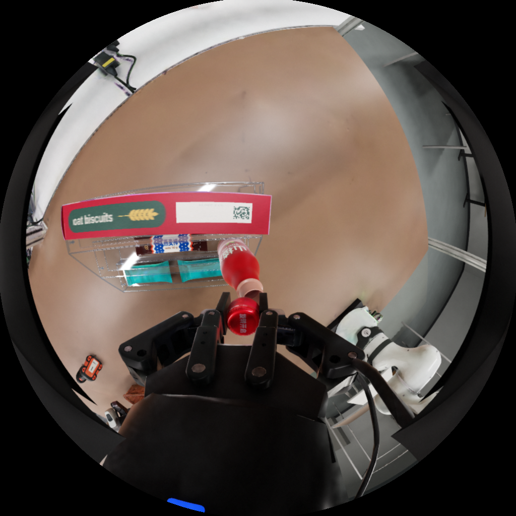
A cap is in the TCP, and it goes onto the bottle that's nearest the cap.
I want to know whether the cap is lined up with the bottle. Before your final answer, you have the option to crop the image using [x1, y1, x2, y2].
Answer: [200, 240, 300, 340]
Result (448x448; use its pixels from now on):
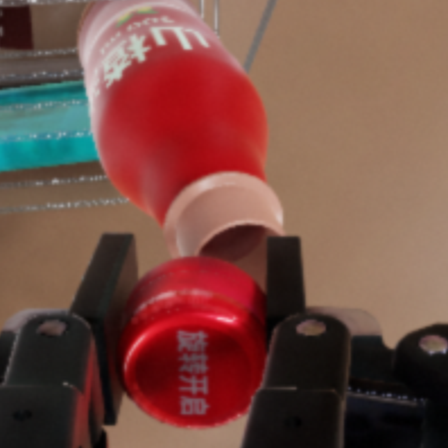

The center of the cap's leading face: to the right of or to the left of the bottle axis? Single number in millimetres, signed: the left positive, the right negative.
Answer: 12.3

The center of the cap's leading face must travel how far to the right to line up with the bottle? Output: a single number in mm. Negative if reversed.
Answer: 12.3

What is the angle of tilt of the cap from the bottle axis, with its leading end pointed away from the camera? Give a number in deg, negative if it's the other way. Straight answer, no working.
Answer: 11

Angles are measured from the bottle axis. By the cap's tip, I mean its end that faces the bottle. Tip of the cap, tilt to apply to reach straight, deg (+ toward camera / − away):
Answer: 11°

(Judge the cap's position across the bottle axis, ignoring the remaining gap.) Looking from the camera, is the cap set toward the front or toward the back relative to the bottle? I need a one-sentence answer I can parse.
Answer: It is set toward the front.

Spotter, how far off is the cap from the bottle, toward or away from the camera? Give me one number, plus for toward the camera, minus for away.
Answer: +5.9 mm

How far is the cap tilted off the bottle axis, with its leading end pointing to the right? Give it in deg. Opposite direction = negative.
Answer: 11

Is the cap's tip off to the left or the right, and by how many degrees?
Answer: The right, 11°
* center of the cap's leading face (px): (198, 318)
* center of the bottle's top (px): (242, 267)
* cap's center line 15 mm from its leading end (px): (194, 360)
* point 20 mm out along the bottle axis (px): (266, 320)
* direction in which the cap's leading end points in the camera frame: [-0.02, -0.23, 0.97]
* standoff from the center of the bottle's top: 19.1 mm
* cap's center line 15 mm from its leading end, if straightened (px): (214, 367)
